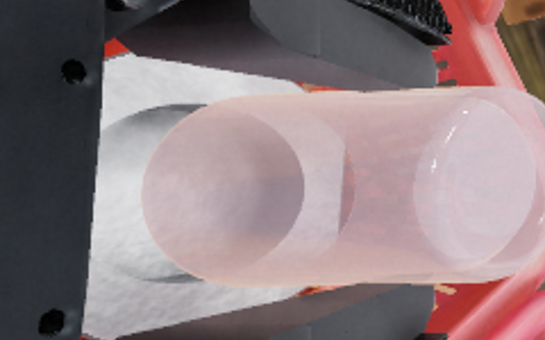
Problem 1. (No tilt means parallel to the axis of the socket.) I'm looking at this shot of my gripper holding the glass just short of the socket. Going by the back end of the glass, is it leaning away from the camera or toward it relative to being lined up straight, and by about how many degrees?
Away from the camera, 10°
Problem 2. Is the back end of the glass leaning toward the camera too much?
No
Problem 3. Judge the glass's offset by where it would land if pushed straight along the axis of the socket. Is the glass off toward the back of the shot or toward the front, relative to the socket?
Toward the back
